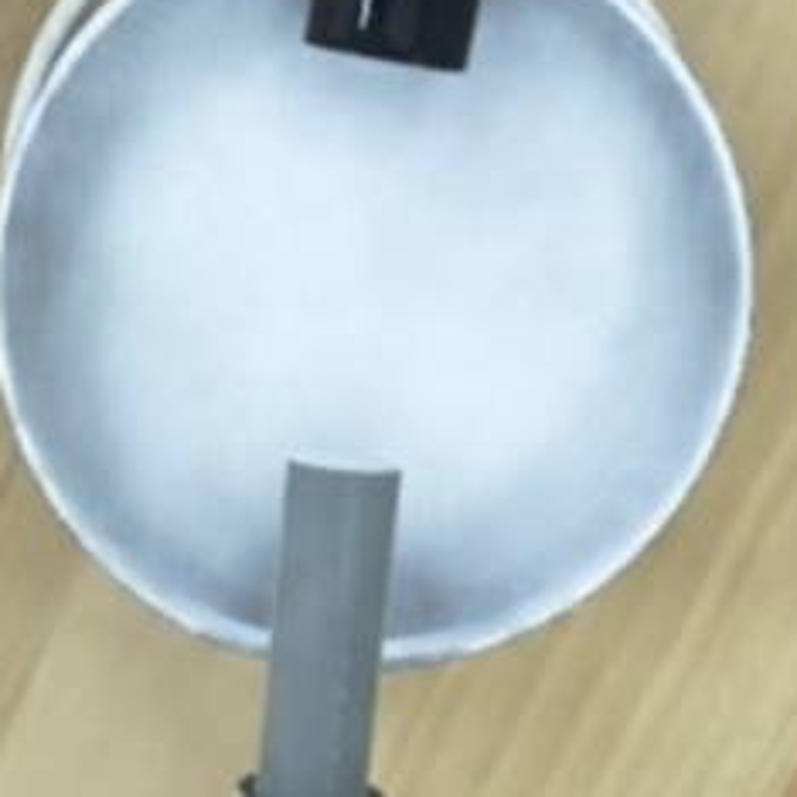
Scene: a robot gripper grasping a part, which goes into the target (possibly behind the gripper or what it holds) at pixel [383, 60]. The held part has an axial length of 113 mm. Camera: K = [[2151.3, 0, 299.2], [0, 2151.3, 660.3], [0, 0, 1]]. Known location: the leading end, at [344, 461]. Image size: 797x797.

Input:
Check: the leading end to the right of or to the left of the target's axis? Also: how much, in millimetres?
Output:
right, 2.7 mm

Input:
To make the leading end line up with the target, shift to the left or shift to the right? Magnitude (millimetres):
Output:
left, 2.7 mm

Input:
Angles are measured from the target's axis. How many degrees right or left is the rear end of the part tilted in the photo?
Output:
5° right.

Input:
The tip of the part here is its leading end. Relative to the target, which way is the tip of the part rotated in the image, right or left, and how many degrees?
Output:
Left, 5 degrees

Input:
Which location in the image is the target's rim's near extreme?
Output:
[383, 59]

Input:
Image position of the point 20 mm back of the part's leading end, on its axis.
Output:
[319, 711]

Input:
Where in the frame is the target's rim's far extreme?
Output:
[384, 61]

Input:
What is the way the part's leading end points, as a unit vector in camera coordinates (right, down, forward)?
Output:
[0.10, -0.97, -0.24]

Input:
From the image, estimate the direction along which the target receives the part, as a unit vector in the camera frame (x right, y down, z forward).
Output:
[0.18, -0.95, -0.26]

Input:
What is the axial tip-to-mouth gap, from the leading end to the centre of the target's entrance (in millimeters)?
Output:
29.7 mm

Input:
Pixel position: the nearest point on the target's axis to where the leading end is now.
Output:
[311, 450]

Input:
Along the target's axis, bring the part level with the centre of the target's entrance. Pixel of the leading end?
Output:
[419, 67]

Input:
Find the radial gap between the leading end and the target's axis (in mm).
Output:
3.4 mm
